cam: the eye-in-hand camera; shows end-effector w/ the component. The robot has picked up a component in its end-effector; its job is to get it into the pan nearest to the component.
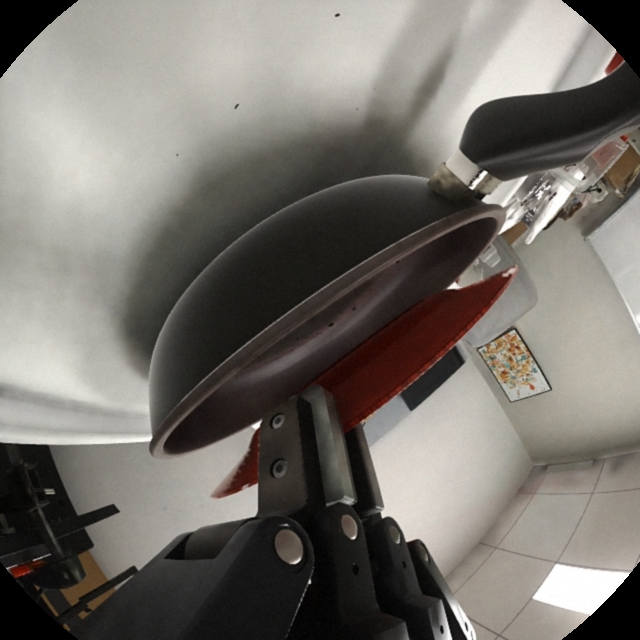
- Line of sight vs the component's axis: 86°
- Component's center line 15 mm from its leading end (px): (362, 379)
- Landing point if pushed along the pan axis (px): (344, 355)
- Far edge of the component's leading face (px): (353, 367)
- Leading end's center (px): (350, 363)
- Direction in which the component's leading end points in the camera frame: [-0.58, -0.77, 0.25]
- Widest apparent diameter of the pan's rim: 409 px
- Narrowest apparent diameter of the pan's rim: 59 px
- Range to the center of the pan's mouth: 22.0 cm
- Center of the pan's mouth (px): (344, 356)
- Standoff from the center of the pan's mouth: 8 mm
